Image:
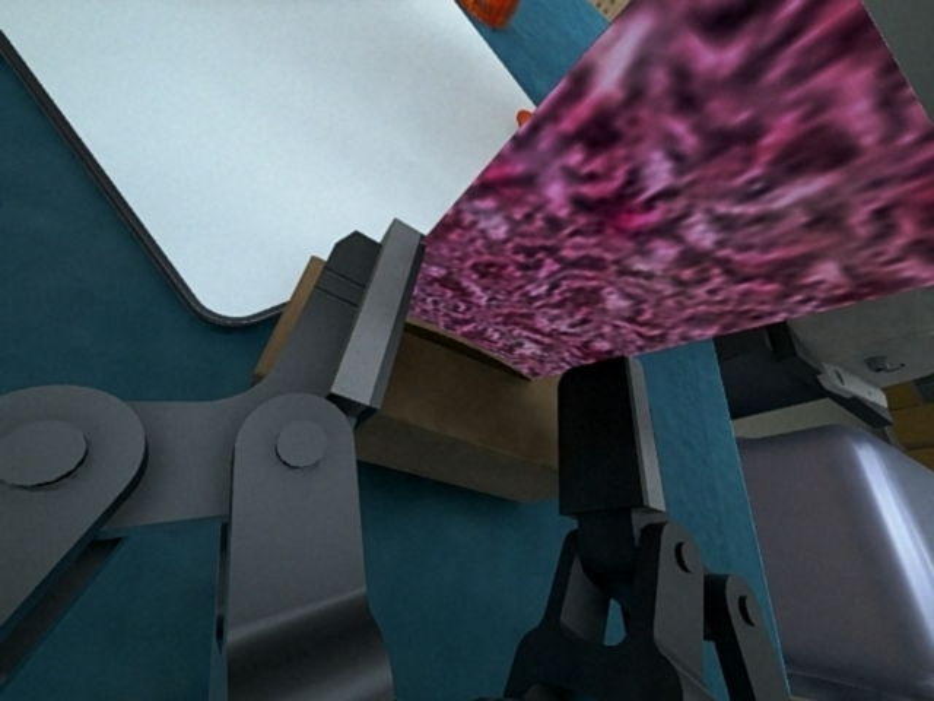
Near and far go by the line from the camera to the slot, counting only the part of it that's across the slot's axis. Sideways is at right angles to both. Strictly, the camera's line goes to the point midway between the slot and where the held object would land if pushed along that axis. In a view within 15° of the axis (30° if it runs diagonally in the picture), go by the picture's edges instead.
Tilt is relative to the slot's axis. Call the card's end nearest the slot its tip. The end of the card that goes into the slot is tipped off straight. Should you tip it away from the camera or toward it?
toward

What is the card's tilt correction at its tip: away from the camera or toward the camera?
The tip needs 8.3° toward the camera.

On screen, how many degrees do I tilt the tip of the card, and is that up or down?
8.1°, down

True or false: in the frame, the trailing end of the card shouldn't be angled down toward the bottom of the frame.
True
